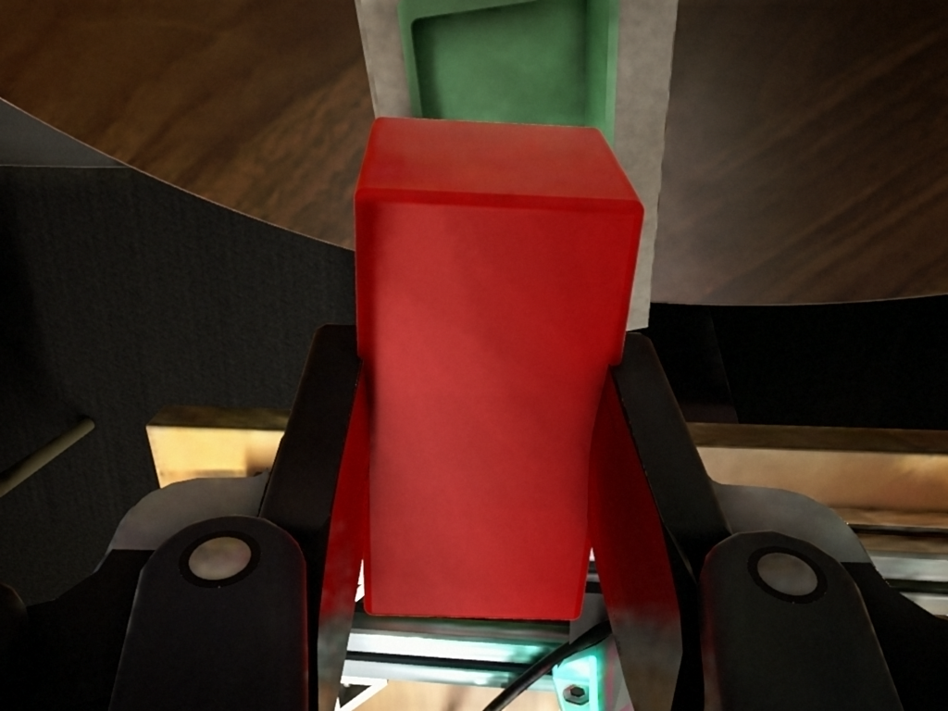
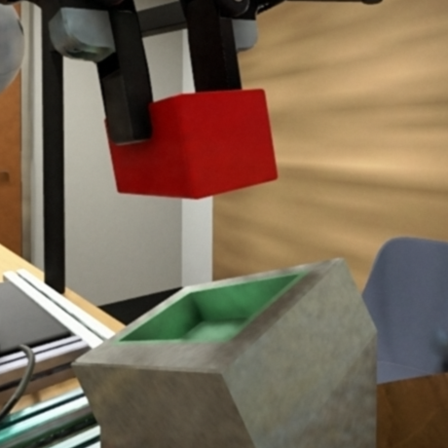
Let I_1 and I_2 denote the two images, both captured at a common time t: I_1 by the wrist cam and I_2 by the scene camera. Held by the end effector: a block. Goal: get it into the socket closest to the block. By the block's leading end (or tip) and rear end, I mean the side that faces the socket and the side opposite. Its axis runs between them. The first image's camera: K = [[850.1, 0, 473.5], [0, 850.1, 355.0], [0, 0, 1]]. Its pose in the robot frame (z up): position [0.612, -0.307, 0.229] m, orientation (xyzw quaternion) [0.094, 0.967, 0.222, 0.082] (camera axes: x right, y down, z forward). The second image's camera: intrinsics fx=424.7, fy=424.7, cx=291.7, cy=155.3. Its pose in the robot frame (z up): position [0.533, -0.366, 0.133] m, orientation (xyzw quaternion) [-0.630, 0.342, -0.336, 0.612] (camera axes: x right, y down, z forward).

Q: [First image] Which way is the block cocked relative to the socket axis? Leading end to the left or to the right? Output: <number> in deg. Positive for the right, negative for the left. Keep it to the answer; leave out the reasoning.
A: 4.9
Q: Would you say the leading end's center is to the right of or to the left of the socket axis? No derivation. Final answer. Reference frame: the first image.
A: Left
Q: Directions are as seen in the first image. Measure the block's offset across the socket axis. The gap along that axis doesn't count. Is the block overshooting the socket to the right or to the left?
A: left
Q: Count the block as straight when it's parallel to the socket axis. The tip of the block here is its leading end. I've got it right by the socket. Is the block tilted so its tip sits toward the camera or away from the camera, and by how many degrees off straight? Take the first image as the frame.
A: Tip away from the camera, 15.9°
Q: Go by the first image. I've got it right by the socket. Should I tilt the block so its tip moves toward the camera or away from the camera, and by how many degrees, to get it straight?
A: Tip toward the camera, 15.9°
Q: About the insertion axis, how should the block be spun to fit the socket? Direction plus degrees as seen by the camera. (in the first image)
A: CCW 8.6°
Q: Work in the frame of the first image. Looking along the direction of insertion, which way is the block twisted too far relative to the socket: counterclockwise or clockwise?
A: clockwise
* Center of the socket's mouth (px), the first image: (518, 176)
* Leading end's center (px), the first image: (476, 325)
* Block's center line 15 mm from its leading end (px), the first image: (479, 380)
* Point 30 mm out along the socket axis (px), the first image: (562, 281)
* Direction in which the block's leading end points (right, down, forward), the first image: [-0.02, -0.51, 0.86]
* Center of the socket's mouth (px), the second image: (203, 309)
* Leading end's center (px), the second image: (191, 187)
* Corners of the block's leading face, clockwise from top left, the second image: (116, 194), (188, 179), (280, 179), (196, 200)
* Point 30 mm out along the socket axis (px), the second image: (163, 223)
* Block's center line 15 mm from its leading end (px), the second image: (184, 143)
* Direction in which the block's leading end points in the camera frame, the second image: [0.14, 0.99, 0.07]
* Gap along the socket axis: 36.7 mm
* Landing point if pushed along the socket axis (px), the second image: (236, 285)
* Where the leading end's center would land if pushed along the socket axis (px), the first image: (437, 187)
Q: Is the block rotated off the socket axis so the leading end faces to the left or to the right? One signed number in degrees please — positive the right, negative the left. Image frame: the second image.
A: -14.7
